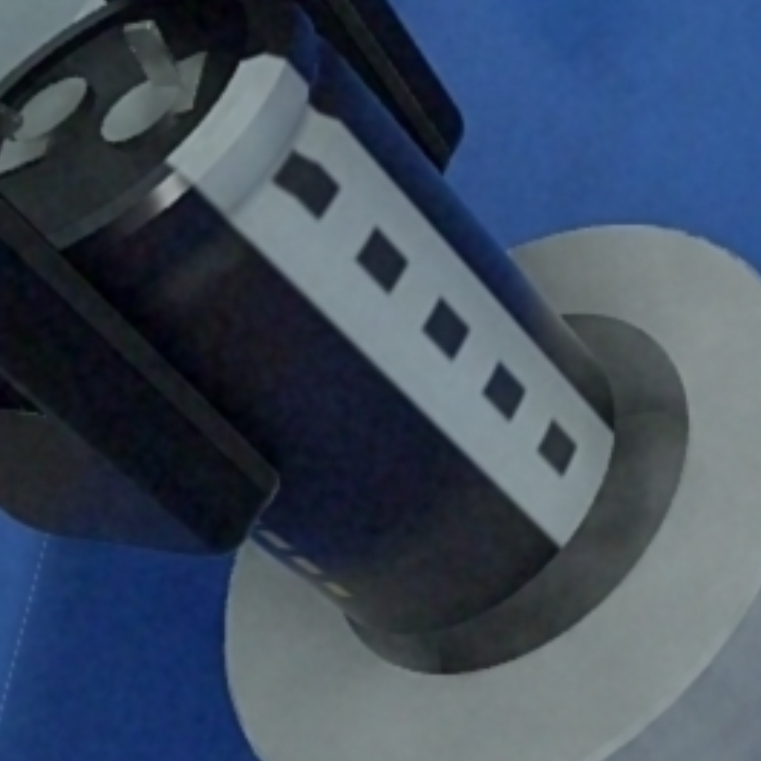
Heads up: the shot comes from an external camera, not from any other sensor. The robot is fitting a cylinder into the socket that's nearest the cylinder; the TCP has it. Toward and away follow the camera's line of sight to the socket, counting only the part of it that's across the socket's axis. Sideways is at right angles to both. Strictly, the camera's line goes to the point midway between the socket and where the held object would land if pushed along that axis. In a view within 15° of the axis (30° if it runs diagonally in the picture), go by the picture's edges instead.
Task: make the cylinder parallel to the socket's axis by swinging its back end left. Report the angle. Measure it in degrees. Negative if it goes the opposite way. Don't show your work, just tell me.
-1

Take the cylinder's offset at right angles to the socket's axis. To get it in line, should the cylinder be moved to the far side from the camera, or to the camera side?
To the camera side, 3 mm.

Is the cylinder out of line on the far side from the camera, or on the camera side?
On the far side from the camera, 3 mm.

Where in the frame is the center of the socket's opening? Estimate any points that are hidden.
[509, 477]

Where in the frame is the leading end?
[471, 476]

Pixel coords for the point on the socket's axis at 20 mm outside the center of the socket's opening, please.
[393, 356]

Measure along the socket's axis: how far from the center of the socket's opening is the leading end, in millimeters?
1 mm

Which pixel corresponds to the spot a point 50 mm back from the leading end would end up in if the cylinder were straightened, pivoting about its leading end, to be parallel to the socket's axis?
[122, 122]

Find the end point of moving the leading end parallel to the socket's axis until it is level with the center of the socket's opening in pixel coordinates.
[474, 479]

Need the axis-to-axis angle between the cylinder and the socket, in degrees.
1°
